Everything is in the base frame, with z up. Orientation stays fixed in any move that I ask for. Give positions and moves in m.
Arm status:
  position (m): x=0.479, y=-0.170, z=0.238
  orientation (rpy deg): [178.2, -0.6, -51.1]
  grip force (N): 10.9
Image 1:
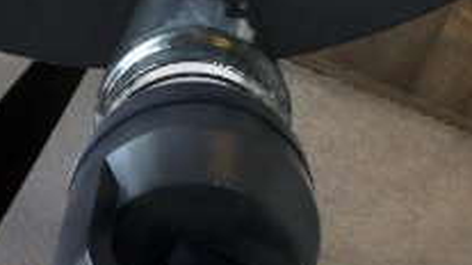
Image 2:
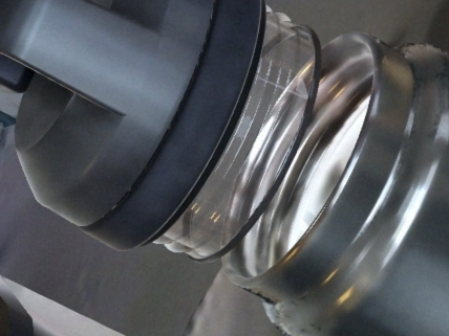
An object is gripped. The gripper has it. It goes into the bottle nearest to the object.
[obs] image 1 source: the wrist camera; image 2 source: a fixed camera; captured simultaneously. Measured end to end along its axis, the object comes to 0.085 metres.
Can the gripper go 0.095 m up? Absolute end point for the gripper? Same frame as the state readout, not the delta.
x=0.479, y=-0.170, z=0.333
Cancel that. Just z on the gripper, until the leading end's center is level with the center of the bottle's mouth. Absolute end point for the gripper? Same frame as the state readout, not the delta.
x=0.479, y=-0.170, z=0.225
